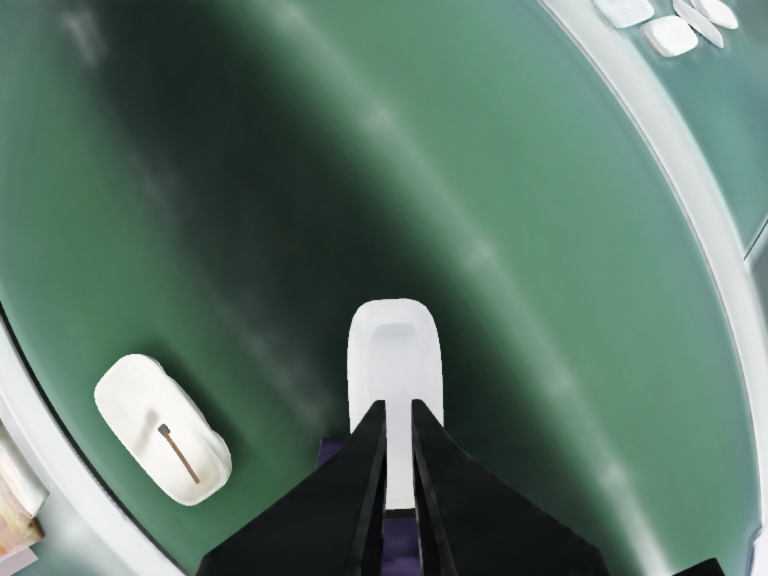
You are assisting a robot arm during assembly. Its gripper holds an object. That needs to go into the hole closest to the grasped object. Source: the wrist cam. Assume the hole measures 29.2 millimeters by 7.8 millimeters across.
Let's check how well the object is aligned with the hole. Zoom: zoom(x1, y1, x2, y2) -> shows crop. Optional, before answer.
zoom(230, 176, 630, 576)
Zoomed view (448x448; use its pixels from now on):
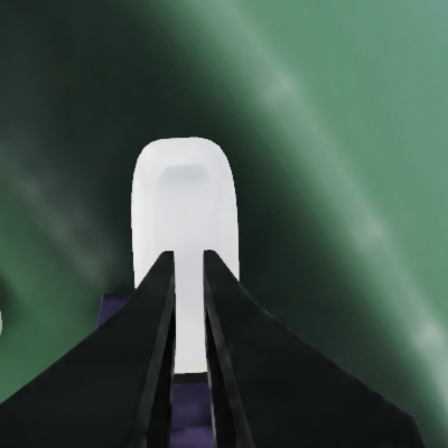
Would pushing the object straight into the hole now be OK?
Not yet. Swing the object's rear end 4° towards the camera, pivoting on its leading end. Turn it 5° counterclockwise, as seen from its rear end. Shift the object 3.0 mm away from the camera. Then slide it straight in.
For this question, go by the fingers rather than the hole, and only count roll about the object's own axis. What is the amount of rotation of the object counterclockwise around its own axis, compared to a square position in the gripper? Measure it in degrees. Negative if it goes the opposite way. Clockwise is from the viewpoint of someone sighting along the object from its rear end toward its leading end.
1
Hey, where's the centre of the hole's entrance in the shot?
[191, 375]
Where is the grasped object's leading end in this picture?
[189, 371]
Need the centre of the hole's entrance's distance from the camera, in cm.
13.9 cm
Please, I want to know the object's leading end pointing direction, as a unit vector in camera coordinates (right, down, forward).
[0.03, 1.00, -0.05]
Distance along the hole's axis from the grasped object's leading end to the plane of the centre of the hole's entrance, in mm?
3.9 mm
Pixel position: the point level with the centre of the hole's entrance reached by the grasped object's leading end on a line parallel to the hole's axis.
[189, 381]
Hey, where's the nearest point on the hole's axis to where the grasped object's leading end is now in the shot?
[190, 365]
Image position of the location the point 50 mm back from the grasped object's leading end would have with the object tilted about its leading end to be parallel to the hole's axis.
[186, 212]
